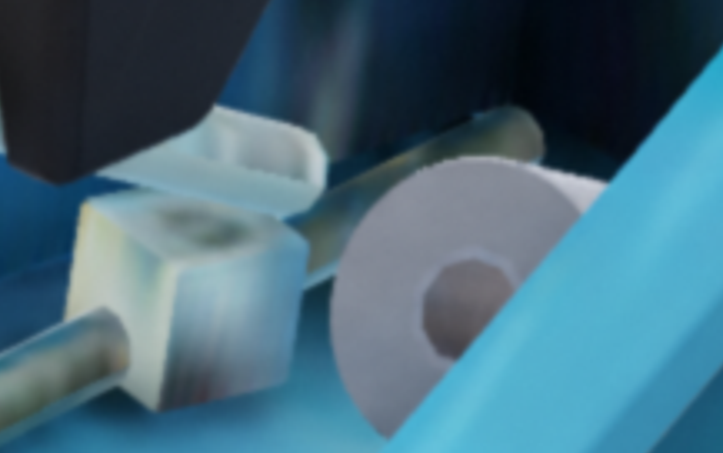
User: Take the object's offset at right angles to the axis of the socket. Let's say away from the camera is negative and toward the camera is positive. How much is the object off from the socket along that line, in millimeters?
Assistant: +2.9 mm
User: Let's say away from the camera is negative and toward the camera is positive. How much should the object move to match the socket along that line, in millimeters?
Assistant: -2.9 mm
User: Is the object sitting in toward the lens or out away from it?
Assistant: in
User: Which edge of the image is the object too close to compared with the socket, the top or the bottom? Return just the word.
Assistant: top
